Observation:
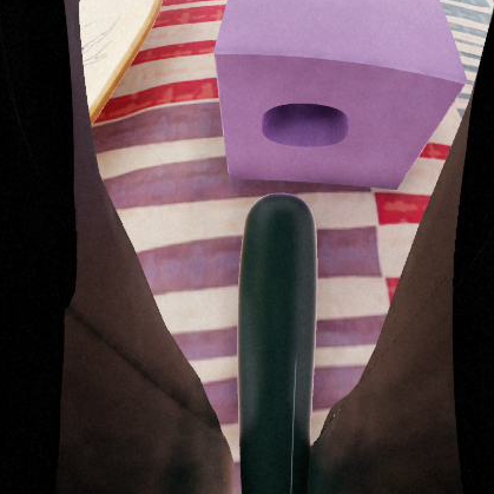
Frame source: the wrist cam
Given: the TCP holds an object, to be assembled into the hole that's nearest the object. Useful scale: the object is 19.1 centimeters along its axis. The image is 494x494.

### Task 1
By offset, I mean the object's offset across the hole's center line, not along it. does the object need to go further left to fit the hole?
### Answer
no

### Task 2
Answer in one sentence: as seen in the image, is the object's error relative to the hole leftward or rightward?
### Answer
Its error is leftward.

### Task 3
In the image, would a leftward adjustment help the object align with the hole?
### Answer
No
